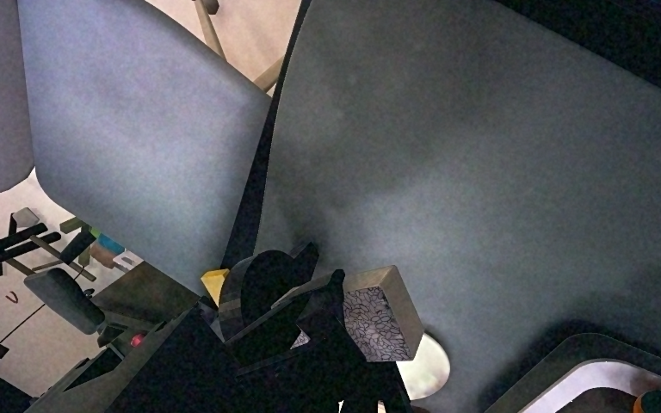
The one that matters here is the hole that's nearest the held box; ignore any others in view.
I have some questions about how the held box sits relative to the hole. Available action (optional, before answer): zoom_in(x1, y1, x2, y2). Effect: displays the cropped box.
zoom_in(210, 173, 450, 413)
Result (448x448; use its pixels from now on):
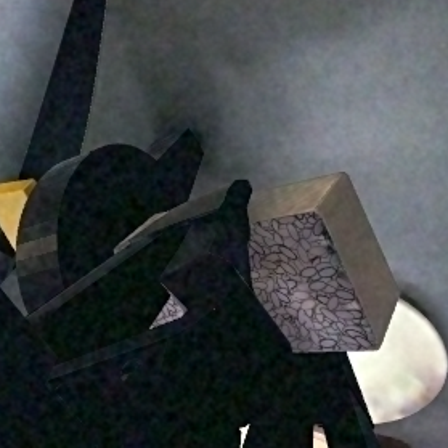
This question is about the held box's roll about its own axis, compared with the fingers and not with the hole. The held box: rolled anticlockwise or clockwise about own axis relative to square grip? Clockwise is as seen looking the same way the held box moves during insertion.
clockwise
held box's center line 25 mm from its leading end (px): (215, 274)
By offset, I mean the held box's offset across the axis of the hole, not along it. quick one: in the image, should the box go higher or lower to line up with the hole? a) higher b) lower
a
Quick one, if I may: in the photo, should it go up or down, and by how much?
Up, 13 mm
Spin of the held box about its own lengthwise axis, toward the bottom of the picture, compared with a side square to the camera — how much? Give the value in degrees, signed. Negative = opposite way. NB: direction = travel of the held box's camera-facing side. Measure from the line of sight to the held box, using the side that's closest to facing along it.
29
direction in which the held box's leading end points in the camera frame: [-0.77, 0.31, 0.56]
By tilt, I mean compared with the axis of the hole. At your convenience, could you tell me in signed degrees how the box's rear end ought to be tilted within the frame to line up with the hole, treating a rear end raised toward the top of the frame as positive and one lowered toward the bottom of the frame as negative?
+3°
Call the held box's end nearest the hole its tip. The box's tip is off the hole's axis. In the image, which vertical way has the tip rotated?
Up
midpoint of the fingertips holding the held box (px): (262, 248)
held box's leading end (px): (156, 282)
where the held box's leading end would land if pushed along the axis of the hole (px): (137, 286)
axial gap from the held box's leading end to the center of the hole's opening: 8 mm
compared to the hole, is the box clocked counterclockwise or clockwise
clockwise
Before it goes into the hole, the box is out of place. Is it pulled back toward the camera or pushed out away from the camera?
Pulled back
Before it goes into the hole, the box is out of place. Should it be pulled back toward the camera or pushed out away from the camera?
Pushed out
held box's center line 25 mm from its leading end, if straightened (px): (220, 268)
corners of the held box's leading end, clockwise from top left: (110, 249), (152, 214), (198, 311), (161, 356)
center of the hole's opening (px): (138, 243)
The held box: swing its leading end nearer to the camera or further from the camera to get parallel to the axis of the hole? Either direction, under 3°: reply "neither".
nearer
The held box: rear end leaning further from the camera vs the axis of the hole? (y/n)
no
